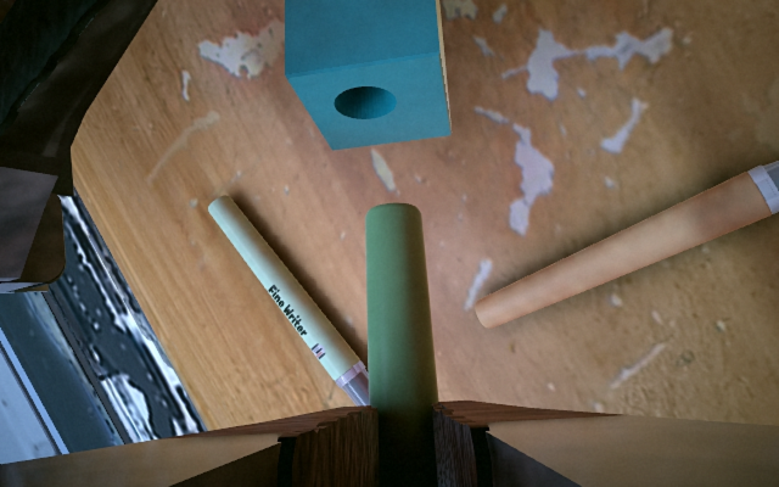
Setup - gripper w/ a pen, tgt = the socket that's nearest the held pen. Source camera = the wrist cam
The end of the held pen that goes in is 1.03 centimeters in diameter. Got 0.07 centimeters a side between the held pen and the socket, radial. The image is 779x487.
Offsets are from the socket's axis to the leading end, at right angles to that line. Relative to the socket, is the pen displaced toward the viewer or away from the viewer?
Toward the viewer
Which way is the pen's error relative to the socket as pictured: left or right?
Right
